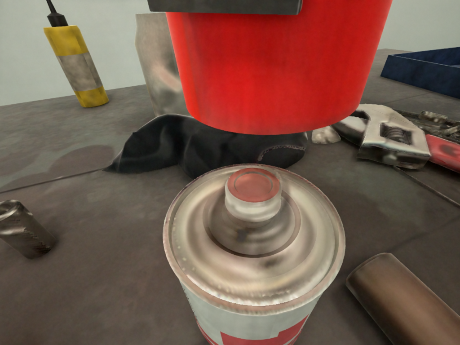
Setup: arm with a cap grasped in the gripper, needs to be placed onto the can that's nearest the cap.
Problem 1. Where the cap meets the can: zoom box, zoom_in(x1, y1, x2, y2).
zoom_in(130, 0, 390, 260)
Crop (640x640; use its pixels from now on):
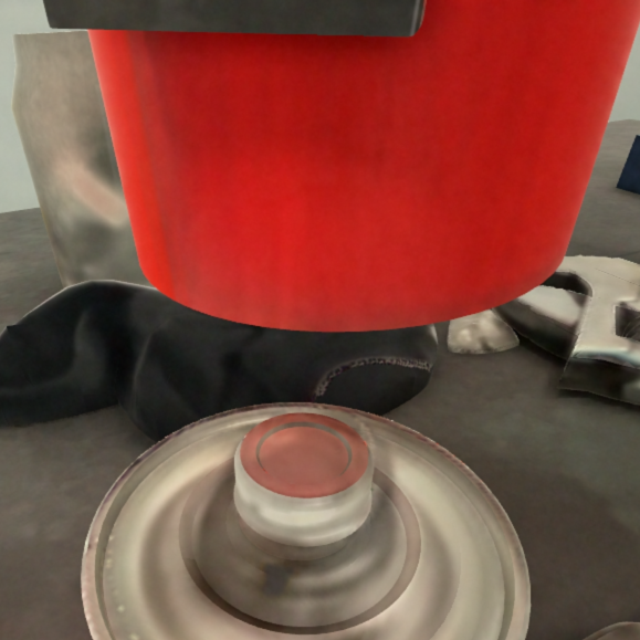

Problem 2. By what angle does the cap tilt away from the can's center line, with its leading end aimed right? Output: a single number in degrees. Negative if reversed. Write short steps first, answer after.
Leading end at [338, 227]
20 mm back along its center line: [344, 51]
If it were straight, that would be at [351, 50]
The difference has a component of 6.6 px left
At about 8.85 px/mm, that's 6.6 / 8.85 = 0.7 mm
Its top leans asin(0.7 / 20) = 2° that way, so its leading end points right
So: 2

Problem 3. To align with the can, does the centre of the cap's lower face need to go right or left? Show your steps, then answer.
Leading end at [338, 227], can at [303, 451]
Gap along the axis ≈ 29.9 mm
Pushed straight on, it lands at [326, 399]
Its miss has a component of 20.5 px right
Scale that way ≈ 6.03 px/mm
Offset = 20.5 / 6.03 = 3.4 mm
So: left

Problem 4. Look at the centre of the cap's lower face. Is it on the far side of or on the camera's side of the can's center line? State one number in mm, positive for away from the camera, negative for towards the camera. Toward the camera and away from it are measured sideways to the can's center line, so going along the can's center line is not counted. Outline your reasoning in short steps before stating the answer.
Leading end at [338, 227], can at [303, 451]
Gap along the axis ≈ 29.9 mm
Pushed straight on, it lands at [326, 399]
Its miss has a component of 52.2 px away from the camera
Scale that way ≈ 3.73 px/mm
Offset = 52.2 / 3.73 = 14.0 mm
So: 14.0

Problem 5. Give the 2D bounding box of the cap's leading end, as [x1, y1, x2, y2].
[139, 170, 566, 331]

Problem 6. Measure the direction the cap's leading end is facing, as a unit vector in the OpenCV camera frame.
[0.09, 0.75, 0.65]

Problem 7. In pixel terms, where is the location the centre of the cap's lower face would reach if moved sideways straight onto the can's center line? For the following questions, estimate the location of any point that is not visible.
[310, 265]
